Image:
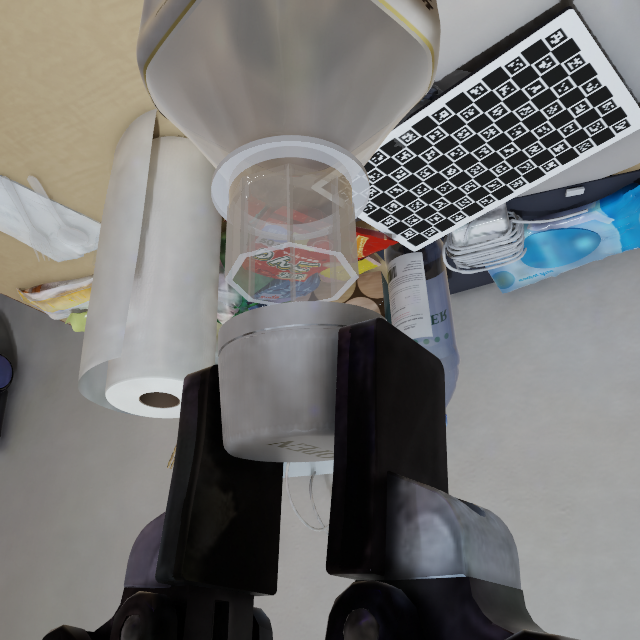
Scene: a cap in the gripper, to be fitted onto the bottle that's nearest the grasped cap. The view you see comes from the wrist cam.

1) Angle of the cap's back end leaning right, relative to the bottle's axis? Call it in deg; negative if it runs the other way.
1
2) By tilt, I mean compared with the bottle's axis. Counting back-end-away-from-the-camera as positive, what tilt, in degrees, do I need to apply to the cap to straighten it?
-6 degrees
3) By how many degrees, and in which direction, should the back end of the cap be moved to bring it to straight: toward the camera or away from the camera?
6°, toward the camera
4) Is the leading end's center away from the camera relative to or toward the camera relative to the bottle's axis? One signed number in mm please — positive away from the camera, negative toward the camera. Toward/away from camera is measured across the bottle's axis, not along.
-2.3
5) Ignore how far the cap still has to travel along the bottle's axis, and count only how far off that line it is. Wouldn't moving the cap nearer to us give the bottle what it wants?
No
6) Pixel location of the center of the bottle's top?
(292, 278)
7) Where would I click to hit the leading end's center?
(304, 333)
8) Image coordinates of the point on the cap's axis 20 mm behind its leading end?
(309, 443)
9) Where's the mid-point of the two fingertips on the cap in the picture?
(310, 364)
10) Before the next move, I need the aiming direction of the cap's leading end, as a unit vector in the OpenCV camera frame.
[-0.05, -0.94, 0.34]
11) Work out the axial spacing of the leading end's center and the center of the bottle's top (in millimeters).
12.8 mm
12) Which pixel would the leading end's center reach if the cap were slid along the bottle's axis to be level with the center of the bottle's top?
(302, 272)
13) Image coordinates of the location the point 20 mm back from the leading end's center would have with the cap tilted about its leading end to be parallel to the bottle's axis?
(306, 440)
